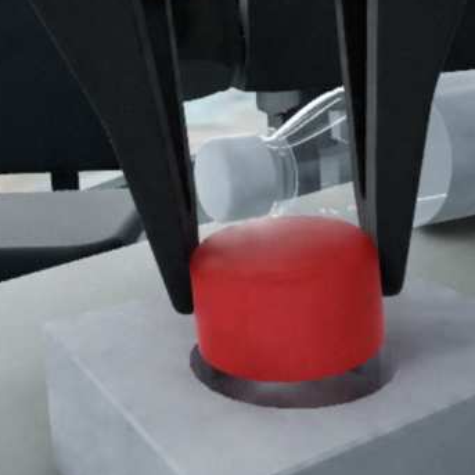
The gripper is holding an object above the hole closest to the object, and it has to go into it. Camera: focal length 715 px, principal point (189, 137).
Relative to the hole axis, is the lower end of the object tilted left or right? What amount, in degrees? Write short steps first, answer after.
Lower end at (290, 333)
10 mm back along its center line: (283, 276)
If it were straight, that would be at (287, 275)
The difference has a component of 3.7 px left
At about 6.26 px/mm, that's 3.7 / 6.26 = 0.6 mm
Its top leans asin(0.6 / 10) = 3° that way, so its lower end points right
So: right, 3°
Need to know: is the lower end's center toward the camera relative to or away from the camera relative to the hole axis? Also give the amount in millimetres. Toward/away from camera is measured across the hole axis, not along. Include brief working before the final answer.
Lower end at (290, 333), hole at (292, 354)
Gap along the axis ≈ 3.3 mm
Pushed straight in, it lands at (290, 352)
Its miss has a component of 1.7 px away from the camera
Scale that way ≈ 2.77 px/mm
Offset = 1.7 / 2.77 = 0.6 mm
So: away, 0.6 mm
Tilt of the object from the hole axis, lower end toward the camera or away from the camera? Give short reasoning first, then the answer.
If it were straight, the object would be seen about 66° from end-on
It's seen about 64° from end-on
Its top leans 66 - 64 = 2° toward the camera, so its lower end points away from the camera
So: away
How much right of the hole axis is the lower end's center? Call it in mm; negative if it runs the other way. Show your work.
Lower end at (290, 333), hole at (292, 354)
Gap along the axis ≈ 3.3 mm
Pushed straight in, it lands at (290, 352)
Its miss has a component of 1.3 px left
Scale that way ≈ 6.17 px/mm
Offset = 1.3 / 6.17 = 0.2 mm
So: -0.2
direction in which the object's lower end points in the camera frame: [0.12, 0.98, 0.17]
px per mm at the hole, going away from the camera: 2.8
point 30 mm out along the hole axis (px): (284, 174)
